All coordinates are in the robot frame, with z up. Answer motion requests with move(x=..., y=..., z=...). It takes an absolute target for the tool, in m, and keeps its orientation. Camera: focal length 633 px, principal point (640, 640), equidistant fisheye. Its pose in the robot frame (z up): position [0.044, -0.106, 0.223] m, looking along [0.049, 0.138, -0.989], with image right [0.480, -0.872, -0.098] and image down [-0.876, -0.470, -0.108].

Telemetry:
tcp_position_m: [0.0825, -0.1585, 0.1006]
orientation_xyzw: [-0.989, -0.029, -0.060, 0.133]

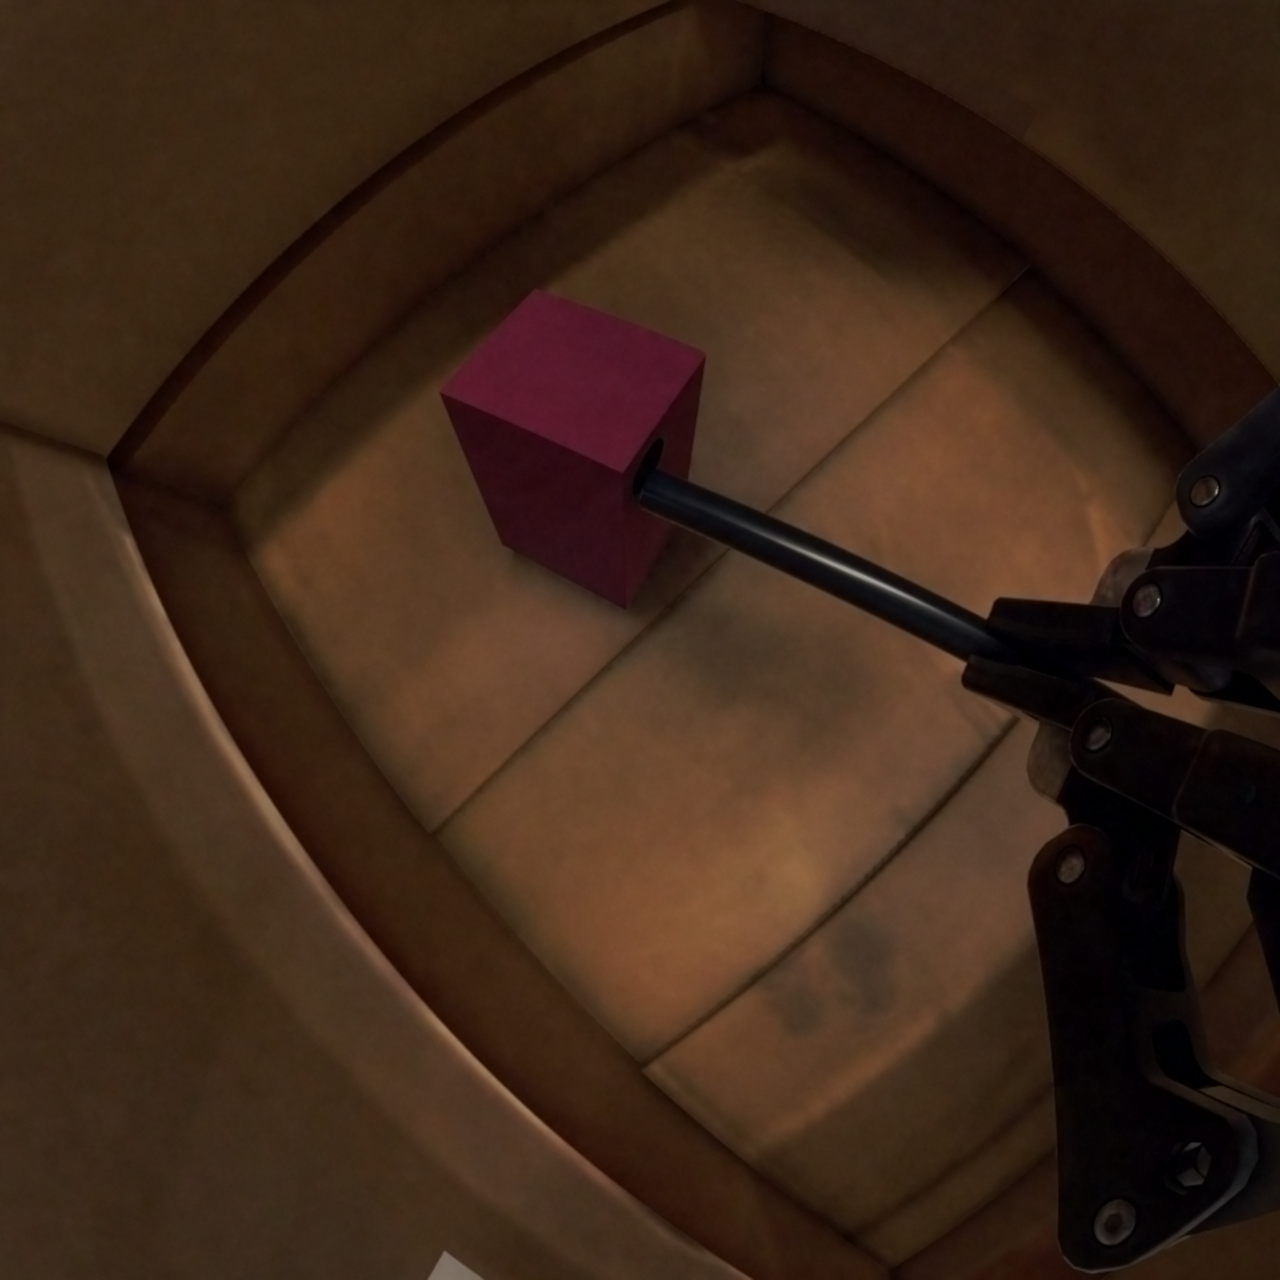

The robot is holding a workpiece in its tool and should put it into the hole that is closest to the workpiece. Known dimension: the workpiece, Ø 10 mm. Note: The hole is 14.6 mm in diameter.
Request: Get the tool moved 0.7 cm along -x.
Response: move(x=0.0755, y=-0.1585, z=0.1006)

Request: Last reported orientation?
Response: [-0.989, -0.029, -0.060, 0.133]
